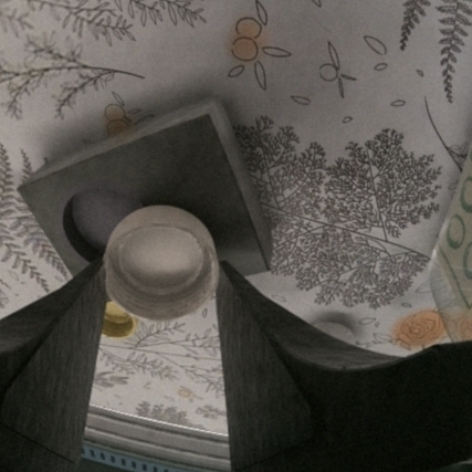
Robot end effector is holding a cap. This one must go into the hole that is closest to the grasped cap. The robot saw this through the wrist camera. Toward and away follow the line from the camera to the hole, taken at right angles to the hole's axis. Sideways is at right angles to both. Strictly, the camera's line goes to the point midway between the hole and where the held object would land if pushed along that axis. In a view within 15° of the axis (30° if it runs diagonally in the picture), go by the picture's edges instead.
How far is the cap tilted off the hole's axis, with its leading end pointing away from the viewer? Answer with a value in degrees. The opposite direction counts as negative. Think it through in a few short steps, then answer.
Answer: Leading end at (161, 252)
10 mm back along its center line: (160, 266)
If it were straight, that would be at (154, 269)
The difference has a component of 4.5 px toward the viewer
At about 2.14 px/mm, that's 4.5 / 2.14 = 2.1 mm
Its tail end leans asin(2.1 / 10) = 12° that way, so its leading end points away from the viewer
Final answer: 12
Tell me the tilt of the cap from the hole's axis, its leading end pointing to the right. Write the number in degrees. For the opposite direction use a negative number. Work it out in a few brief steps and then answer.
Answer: Leading end at (161, 252)
10 mm back along its center line: (160, 266)
If it were straight, that would be at (154, 269)
The difference has a component of 4.2 px to the right
At about 2.82 px/mm, that's 4.2 / 2.82 = 1.5 mm
Its tail end leans asin(1.5 / 10) = 9° that way, so its leading end points to the left
Final answer: -9
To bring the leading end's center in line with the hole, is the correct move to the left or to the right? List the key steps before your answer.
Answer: Leading end at (161, 252), hole at (108, 232)
Gap along the axis ≈ 7.4 mm
Pushed straight in, it lands at (165, 241)
Its miss has a component of 55.0 px to the right
Scale that way ≈ 2.54 px/mm
Offset = 55.0 / 2.54 = 21.7 mm
Final answer: Left
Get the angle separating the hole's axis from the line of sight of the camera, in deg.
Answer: 40°
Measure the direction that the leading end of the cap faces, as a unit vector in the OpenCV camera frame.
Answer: [0.04, -0.45, 0.89]
